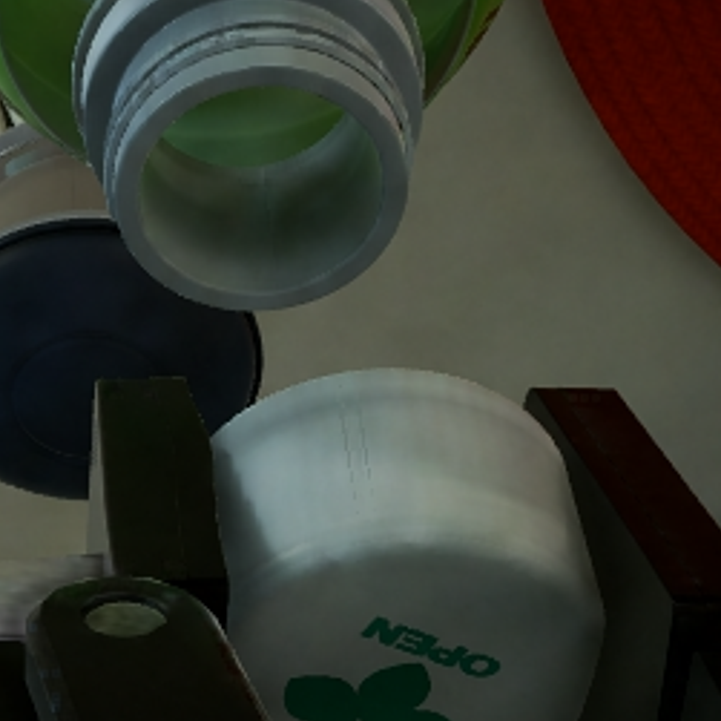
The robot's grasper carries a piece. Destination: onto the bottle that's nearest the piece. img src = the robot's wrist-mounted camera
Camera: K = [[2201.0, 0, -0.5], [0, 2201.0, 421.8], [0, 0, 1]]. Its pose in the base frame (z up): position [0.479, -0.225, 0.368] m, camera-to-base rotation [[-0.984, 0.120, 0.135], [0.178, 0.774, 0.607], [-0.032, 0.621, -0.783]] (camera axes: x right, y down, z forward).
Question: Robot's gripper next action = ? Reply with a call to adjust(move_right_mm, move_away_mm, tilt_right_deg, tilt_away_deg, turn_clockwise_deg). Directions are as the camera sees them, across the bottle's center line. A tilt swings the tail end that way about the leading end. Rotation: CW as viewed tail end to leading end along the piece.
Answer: adjust(-5.0, -6.3, -1, -5, 0)

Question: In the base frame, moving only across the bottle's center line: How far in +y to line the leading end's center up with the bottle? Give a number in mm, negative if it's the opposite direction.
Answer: -6.3

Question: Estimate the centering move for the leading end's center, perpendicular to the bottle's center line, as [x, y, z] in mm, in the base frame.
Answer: [5.1, -6.3, 0.0]

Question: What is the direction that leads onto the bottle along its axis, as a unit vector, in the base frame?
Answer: [0.00, 0.00, -1.00]

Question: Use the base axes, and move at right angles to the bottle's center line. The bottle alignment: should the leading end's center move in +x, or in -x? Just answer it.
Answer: +x
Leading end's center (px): (365, 509)
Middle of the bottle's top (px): (260, 195)
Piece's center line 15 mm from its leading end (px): (393, 661)
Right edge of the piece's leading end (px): (567, 480)
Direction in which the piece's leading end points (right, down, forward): [-0.01, -0.68, 0.73]
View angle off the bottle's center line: 33 deg
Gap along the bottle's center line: 35.2 mm
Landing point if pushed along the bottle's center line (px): (326, 247)
